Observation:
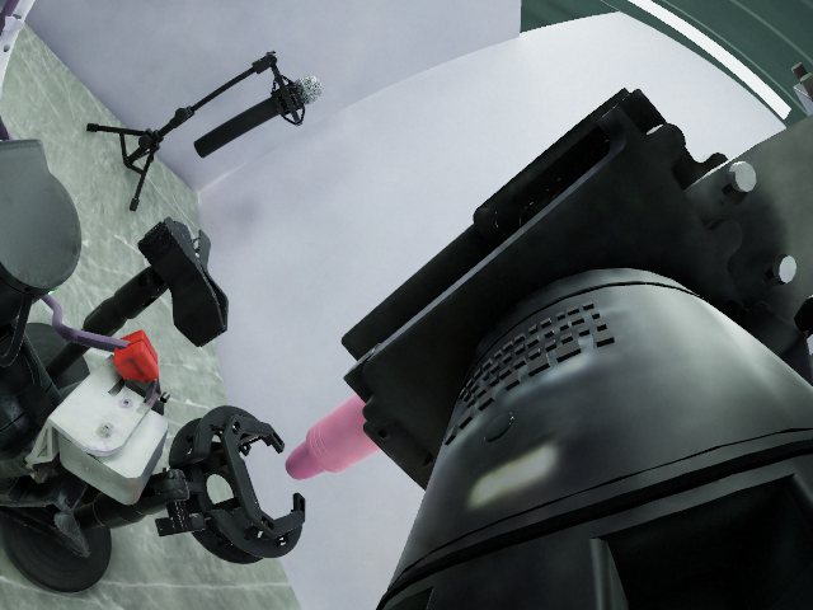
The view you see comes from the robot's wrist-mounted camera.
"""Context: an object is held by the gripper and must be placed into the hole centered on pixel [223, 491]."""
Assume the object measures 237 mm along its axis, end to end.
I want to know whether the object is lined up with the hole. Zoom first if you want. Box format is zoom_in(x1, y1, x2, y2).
zoom_in(150, 350, 370, 570)
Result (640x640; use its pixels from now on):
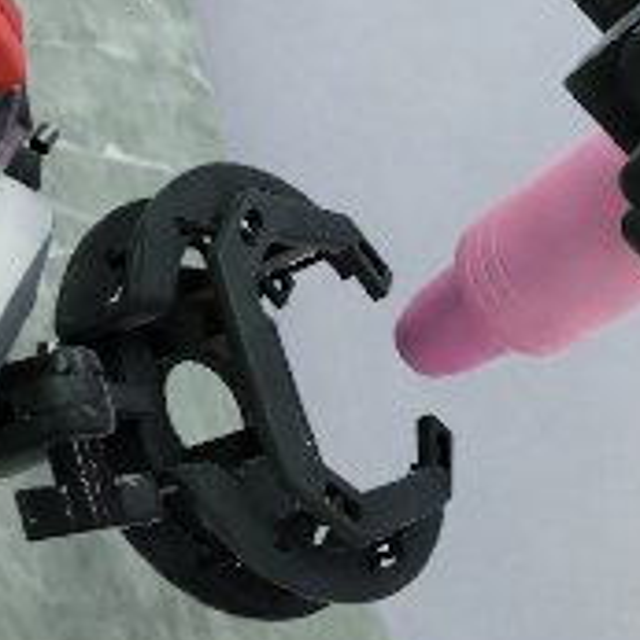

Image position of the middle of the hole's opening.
(215, 409)

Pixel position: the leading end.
(422, 344)

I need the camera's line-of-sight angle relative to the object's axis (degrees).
40

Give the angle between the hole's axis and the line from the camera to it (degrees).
49

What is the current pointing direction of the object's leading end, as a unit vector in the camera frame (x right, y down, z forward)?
[-0.72, 0.60, 0.35]

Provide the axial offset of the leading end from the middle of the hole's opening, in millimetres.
57.4

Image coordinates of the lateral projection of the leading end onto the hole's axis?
(400, 342)

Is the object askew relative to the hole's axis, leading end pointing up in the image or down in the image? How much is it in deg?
6 degrees down

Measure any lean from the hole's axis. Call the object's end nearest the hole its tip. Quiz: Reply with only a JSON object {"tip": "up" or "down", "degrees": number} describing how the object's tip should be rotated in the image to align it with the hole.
{"tip": "up", "degrees": 6}

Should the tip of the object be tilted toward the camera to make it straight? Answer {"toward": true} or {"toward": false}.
{"toward": true}

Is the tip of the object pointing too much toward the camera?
No

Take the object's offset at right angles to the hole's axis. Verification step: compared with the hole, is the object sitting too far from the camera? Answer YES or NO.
YES

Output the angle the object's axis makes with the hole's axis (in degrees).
22
